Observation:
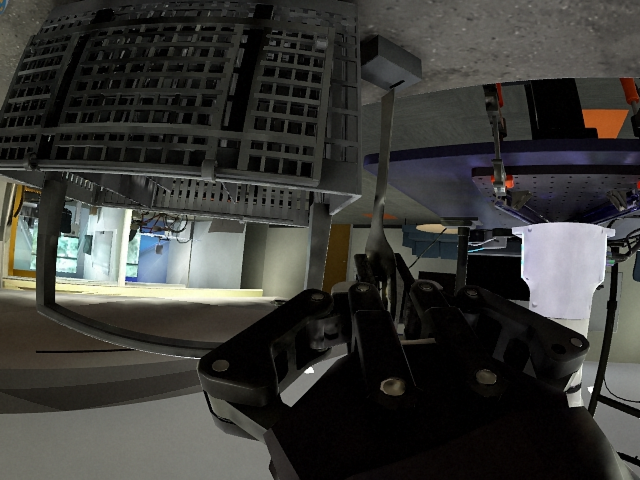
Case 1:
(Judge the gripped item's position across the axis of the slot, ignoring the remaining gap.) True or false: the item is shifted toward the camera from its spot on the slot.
False

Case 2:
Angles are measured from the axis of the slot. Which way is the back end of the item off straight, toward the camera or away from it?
Toward the camera, by 18°.

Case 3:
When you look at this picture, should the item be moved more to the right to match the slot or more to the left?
right

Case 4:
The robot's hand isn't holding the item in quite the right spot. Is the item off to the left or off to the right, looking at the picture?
It's off to the left.
